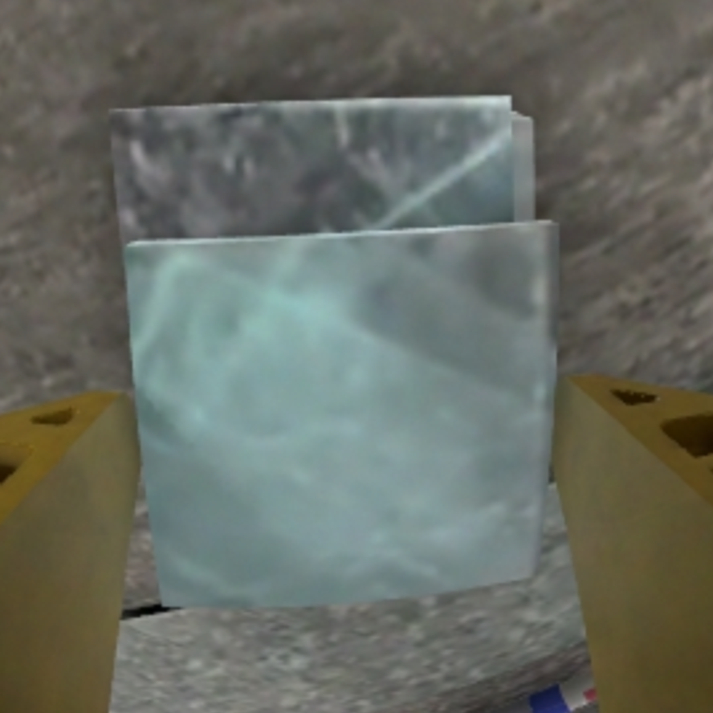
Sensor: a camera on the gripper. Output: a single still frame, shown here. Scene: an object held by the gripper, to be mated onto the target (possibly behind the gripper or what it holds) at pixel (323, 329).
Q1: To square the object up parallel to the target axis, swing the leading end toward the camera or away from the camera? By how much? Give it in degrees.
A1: toward, 10 degrees
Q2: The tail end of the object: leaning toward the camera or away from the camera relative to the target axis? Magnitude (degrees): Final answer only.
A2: toward, 10 degrees
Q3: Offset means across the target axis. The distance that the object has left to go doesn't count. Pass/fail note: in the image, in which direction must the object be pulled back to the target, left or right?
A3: Left
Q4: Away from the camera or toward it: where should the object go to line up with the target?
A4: Toward it
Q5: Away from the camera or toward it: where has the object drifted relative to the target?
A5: Away from it
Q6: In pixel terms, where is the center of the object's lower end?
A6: (345, 433)
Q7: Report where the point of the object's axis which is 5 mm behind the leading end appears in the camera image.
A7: (345, 446)
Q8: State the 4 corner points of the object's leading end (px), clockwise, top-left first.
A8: (129, 236), (546, 221), (527, 573), (169, 585)
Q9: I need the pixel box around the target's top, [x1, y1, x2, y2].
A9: [105, 92, 526, 499]
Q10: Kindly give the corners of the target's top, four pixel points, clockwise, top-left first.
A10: (105, 109), (526, 92), (503, 492), (161, 499)
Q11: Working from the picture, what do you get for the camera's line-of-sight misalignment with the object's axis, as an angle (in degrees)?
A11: 24 degrees
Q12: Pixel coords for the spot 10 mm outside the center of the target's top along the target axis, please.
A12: (321, 357)
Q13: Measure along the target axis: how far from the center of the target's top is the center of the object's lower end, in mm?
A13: 8.3 mm
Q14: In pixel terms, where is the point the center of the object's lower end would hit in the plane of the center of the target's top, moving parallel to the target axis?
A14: (345, 407)
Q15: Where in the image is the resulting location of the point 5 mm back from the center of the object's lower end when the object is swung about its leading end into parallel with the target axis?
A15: (345, 451)
